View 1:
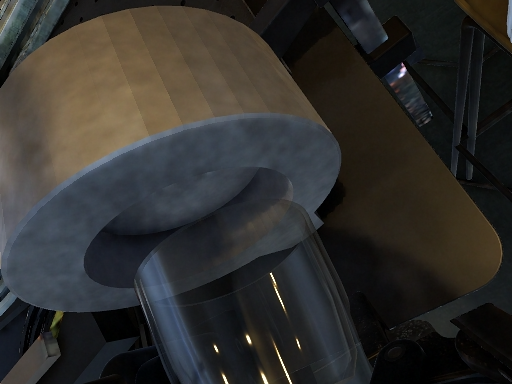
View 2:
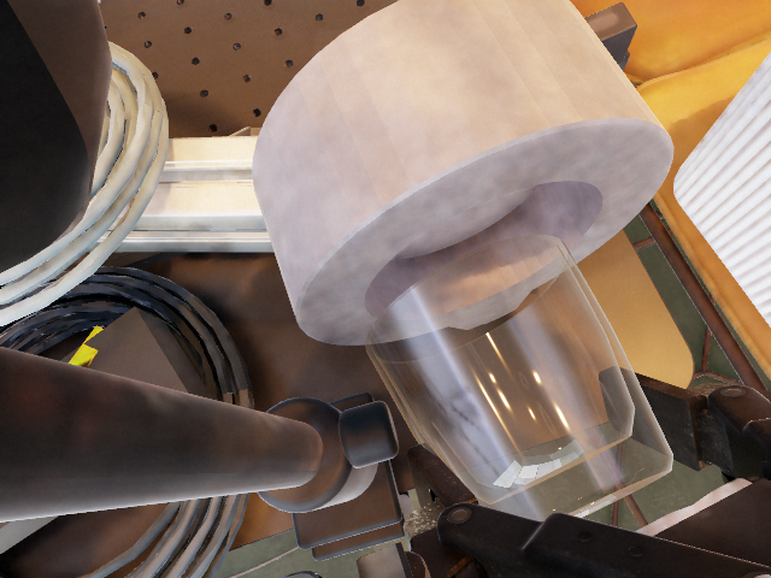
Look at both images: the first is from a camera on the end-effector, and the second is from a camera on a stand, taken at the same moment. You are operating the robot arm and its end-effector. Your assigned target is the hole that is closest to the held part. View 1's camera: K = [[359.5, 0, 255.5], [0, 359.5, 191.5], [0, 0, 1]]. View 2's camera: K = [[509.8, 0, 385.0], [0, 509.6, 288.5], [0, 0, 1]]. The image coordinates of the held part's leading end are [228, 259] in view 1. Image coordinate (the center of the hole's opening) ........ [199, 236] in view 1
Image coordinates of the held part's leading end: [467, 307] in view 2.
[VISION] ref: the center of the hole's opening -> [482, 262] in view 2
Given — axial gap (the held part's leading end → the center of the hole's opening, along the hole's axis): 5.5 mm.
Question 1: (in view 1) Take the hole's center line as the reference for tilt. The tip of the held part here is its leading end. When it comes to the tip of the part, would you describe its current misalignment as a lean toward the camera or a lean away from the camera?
Away

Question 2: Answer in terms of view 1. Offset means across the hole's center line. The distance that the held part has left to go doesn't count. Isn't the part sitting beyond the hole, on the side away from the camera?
Yes

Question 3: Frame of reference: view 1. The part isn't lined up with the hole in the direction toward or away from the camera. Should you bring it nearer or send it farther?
Nearer

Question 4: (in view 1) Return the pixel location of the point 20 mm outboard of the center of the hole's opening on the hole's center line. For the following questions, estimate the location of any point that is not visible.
[219, 285]

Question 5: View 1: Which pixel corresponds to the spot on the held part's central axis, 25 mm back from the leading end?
[252, 314]

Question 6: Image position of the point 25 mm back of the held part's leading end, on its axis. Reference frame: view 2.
[502, 370]

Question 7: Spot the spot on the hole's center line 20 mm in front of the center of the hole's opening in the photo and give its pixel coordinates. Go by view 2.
[510, 319]

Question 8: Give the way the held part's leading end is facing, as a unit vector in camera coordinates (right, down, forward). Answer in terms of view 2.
[-0.39, -0.80, 0.45]

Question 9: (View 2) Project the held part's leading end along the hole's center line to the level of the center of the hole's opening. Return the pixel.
[461, 293]

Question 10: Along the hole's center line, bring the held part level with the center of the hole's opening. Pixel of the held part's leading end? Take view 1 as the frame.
[223, 248]

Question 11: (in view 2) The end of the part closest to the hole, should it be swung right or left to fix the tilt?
It should be swung right.

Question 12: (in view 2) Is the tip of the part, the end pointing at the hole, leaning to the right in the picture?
No
